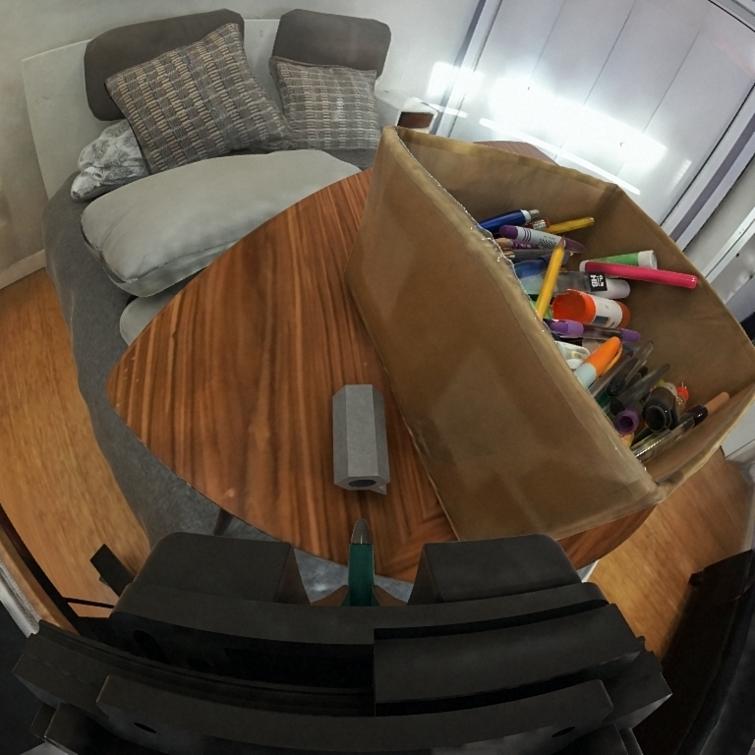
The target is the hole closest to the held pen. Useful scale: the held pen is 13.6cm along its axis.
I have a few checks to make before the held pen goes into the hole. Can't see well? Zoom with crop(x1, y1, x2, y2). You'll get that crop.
crop(280, 450, 470, 640)
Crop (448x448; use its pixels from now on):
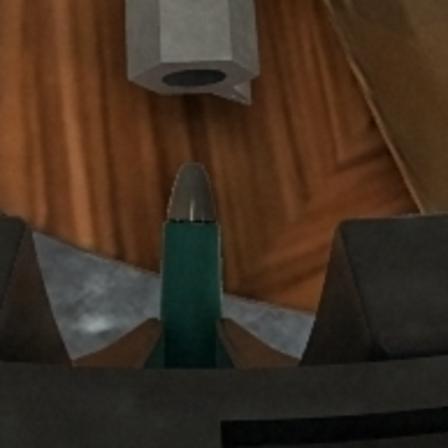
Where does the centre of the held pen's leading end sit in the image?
[192, 163]
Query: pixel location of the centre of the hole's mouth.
[193, 78]
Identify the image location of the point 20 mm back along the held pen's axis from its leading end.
[191, 274]
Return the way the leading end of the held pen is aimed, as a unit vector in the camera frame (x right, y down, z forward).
[0.00, -0.91, 0.41]
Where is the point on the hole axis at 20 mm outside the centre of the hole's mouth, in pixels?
[200, 186]
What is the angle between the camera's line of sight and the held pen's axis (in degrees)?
87 deg
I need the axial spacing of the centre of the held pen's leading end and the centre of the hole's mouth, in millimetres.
15.4 mm
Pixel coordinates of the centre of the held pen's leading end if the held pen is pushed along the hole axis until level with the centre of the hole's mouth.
[188, 81]
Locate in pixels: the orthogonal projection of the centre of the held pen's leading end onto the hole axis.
[198, 161]
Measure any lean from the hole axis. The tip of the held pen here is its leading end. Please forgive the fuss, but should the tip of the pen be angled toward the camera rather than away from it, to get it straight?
No
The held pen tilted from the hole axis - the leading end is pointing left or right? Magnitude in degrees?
Right, 4 deg
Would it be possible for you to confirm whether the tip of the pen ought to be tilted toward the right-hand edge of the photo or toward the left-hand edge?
It ought to be tilted toward the left-hand edge.
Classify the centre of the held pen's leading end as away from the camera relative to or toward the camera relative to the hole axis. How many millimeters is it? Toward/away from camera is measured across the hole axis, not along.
Away, 1.9 mm
